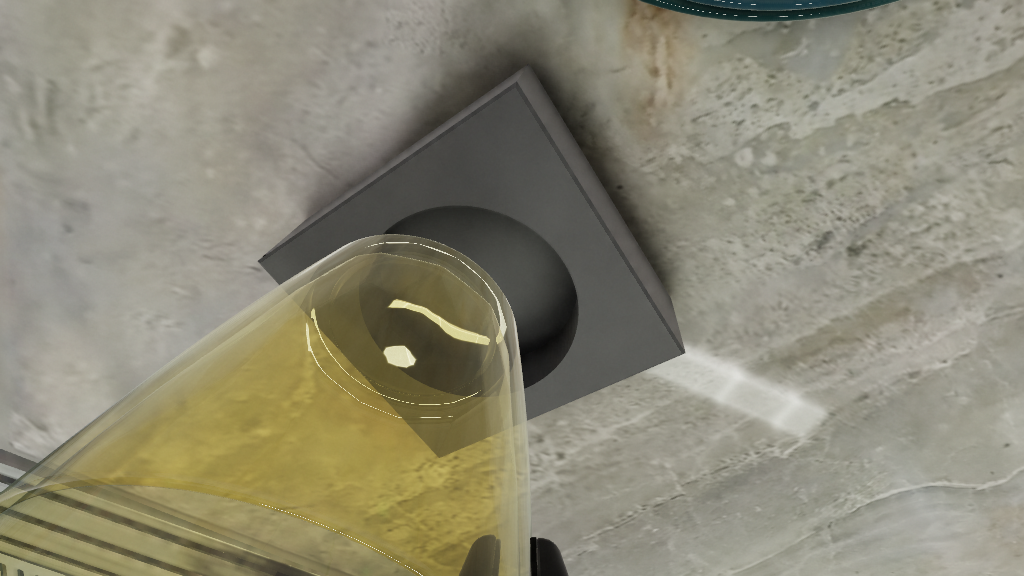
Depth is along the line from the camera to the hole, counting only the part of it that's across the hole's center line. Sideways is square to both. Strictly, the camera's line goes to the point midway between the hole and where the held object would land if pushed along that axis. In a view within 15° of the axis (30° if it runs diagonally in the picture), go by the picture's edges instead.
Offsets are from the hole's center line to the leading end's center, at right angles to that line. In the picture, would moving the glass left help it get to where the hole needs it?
No
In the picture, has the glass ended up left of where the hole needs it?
Yes
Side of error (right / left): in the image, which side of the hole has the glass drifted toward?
Left
